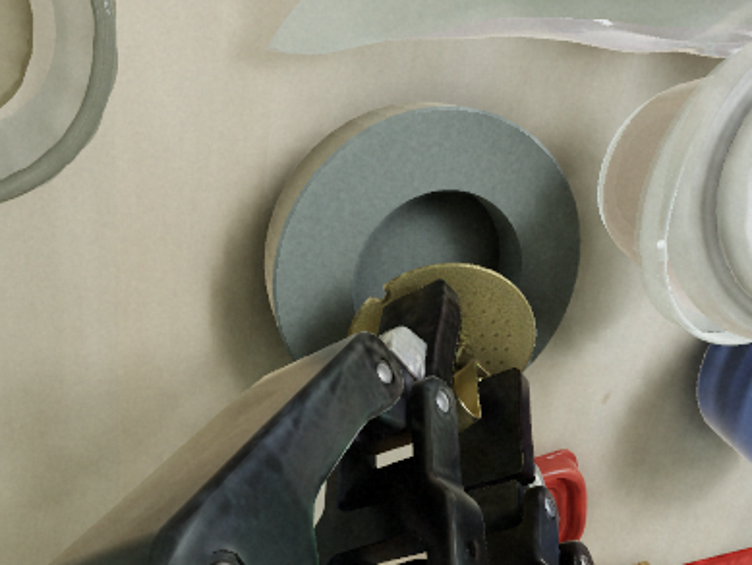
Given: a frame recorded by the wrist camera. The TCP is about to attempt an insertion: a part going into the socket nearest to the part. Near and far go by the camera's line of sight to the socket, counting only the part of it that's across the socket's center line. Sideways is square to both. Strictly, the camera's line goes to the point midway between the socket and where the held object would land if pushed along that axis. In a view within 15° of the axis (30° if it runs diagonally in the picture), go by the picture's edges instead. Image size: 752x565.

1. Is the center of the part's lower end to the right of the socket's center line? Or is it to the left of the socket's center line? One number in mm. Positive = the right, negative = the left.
-14.4
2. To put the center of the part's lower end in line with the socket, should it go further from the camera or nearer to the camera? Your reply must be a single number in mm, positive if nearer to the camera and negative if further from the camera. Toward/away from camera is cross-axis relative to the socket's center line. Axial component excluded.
5.5
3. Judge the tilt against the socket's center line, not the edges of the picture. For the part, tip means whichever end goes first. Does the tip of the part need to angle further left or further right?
Further left
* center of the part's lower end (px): (440, 347)
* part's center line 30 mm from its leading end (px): (461, 413)
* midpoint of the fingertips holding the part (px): (459, 341)
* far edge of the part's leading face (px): (493, 398)
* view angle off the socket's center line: 31°
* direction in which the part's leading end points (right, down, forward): [-0.14, -0.55, 0.82]
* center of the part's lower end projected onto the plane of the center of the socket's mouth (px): (420, 324)
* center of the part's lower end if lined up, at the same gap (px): (463, 303)
